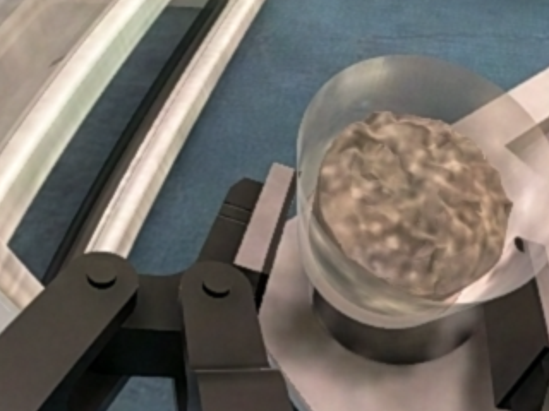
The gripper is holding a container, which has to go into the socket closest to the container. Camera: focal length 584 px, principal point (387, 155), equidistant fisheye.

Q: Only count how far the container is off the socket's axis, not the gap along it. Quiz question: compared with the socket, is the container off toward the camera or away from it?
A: Away from it

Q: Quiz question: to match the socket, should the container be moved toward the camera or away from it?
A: Toward it

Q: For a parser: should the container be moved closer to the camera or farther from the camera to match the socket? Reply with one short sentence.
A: It should be moved closer to the camera.

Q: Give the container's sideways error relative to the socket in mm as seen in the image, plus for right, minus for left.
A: -4.3 mm

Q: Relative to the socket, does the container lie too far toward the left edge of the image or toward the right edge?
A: It lies too far toward the left edge.

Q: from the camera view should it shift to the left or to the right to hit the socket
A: to the right

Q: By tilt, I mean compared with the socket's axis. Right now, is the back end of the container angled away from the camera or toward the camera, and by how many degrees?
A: Toward the camera, 7.5 degrees

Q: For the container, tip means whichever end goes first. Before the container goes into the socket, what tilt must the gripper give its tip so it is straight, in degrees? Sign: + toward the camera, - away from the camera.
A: +7.5°

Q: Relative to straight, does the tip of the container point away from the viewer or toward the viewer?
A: away

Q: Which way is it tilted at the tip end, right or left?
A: left

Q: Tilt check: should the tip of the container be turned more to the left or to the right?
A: right

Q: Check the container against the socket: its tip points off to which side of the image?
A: Left
